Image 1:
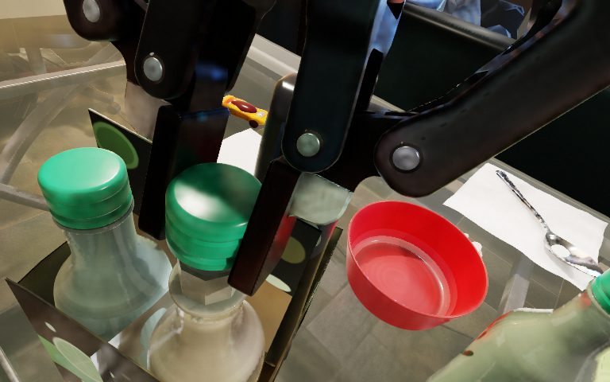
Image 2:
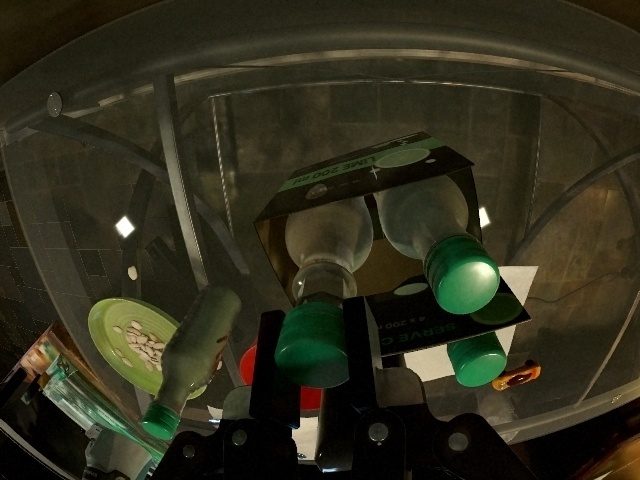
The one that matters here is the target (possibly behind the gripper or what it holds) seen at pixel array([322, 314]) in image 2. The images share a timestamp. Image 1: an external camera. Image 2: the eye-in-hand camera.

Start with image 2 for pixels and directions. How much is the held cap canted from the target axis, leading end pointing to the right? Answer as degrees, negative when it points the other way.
2
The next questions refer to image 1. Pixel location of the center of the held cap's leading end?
(214, 233)
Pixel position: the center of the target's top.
(212, 251)
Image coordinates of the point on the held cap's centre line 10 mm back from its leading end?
(217, 209)
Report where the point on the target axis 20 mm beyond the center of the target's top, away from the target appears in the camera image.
(213, 204)
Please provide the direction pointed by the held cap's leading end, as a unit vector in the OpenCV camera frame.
[-0.26, 0.73, 0.64]
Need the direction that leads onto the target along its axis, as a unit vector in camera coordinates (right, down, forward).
[-0.20, 0.73, 0.65]
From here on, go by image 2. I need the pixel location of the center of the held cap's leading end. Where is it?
(319, 329)
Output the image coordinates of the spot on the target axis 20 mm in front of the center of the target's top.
(318, 353)
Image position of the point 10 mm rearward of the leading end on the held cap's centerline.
(316, 351)
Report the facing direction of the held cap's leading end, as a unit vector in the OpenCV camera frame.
[0.09, -0.47, 0.88]
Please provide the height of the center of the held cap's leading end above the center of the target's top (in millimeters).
8.5
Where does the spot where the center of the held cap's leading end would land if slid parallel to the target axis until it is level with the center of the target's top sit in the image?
(321, 314)
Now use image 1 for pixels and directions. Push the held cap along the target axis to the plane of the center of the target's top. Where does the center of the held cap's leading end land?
(213, 251)
